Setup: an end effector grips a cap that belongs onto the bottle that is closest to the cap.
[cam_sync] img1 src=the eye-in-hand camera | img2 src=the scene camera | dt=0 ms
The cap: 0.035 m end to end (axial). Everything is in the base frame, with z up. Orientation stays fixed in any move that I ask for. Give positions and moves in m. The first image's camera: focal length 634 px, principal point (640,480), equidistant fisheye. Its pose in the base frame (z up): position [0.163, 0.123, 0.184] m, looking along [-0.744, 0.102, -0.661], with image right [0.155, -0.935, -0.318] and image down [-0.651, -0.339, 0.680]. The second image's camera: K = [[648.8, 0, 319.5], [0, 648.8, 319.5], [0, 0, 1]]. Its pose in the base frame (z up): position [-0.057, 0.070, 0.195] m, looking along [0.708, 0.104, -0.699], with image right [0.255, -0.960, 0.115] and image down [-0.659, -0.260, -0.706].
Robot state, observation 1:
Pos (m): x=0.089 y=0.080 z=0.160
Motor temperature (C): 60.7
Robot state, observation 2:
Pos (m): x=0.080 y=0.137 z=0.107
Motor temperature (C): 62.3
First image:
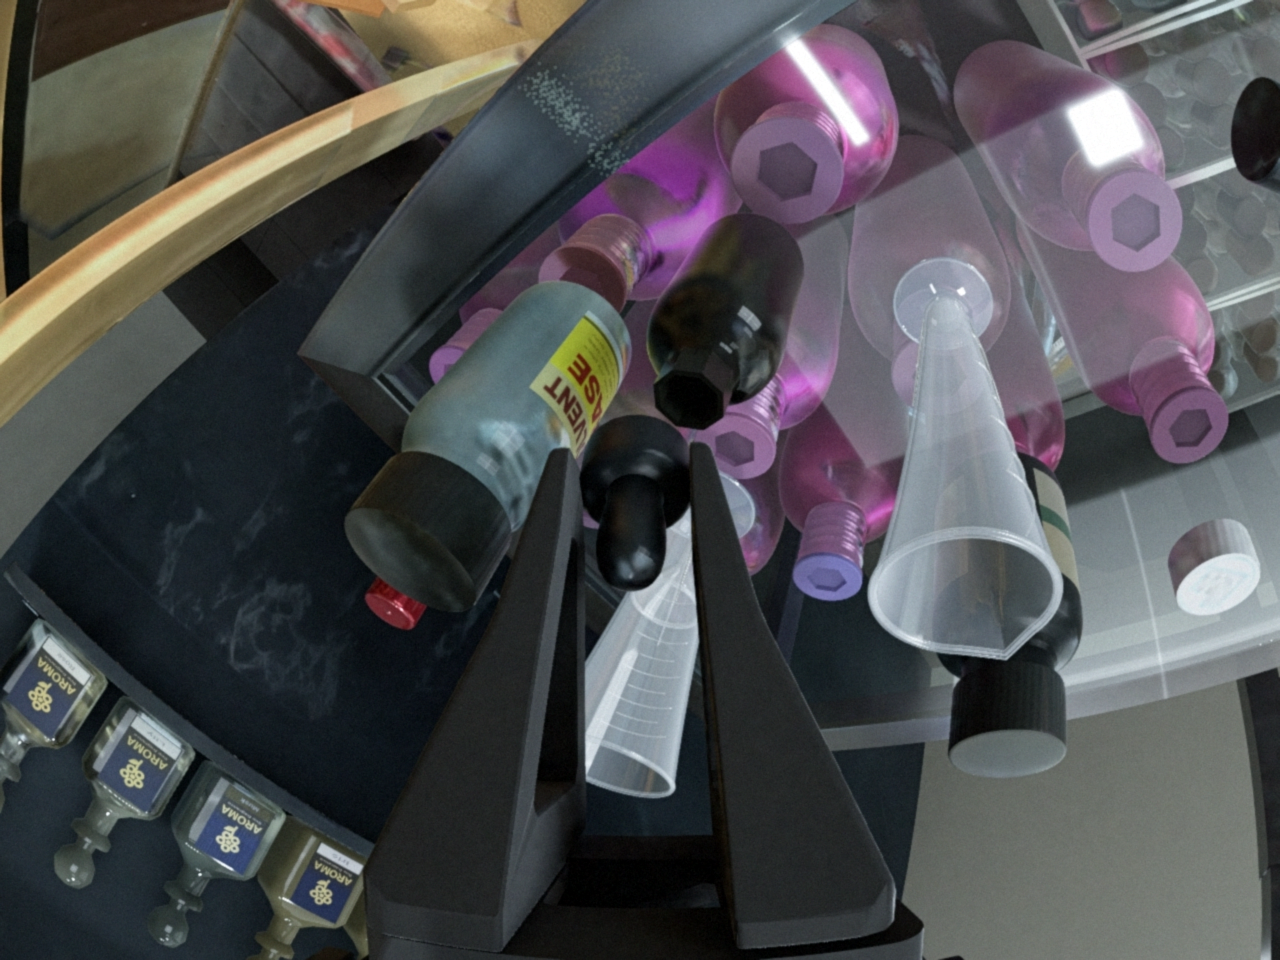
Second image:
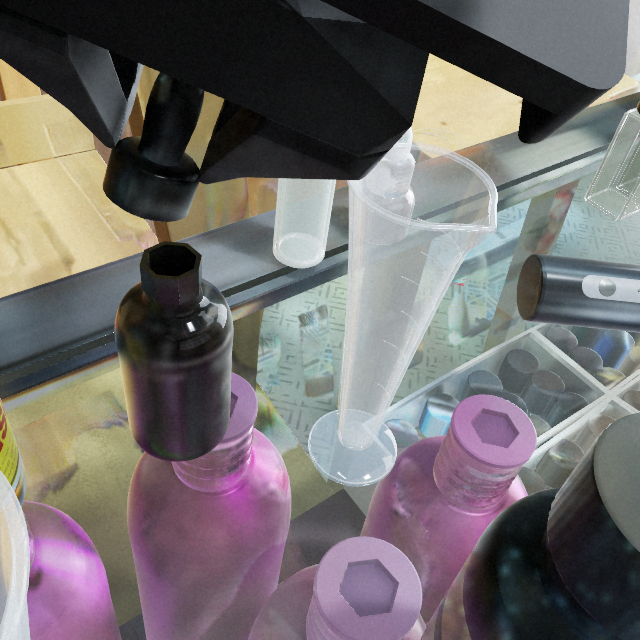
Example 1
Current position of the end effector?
x=0.080 y=0.137 z=0.107

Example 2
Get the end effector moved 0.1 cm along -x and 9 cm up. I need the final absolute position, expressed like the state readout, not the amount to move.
x=0.079 y=0.137 z=0.197

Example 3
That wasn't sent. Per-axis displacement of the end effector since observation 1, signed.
x=-0.009 y=0.057 z=-0.053
